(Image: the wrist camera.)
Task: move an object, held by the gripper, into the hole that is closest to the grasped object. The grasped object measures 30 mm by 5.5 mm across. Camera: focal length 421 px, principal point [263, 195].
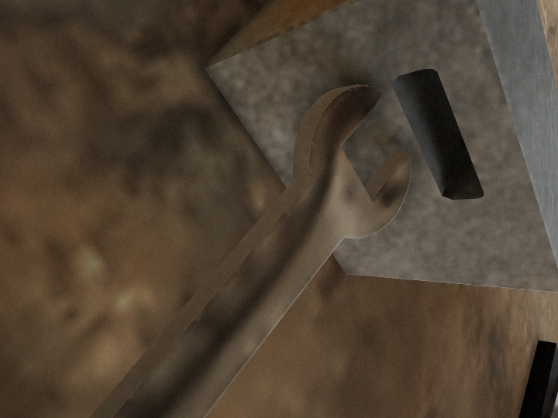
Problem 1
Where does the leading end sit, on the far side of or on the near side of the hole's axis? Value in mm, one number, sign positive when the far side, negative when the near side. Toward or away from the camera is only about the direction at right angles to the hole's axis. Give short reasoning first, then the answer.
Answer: Leading end at [388, 123], hole at [440, 141]
Gap along the axis ≈ 1.1 mm
Pushed straight in, it lands at [390, 120]
Its miss has a component of 2.6 px to the near side
Scale that way ≈ 3.78 px/mm
Offset = 2.6 / 3.78 = 0.7 mm
Final answer: -0.7
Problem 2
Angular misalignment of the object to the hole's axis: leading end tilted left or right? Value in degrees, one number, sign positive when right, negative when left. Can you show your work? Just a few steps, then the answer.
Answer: Leading end at [388, 123]
50 mm back along its center line: [236, 316]
If it were straight, that would be at [281, 334]
The difference has a component of 53.5 px left
At about 6.49 px/mm, that's 53.5 / 6.49 = 8.2 mm
Its rear end leans asin(8.2 / 50) = 9° that way, so its leading end points right
Final answer: 9
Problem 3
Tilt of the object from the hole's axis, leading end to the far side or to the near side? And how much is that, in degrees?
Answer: Near side, 7°
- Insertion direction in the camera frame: [0.47, -0.70, 0.54]
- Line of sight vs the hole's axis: 41°
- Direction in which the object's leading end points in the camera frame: [0.61, -0.69, 0.38]
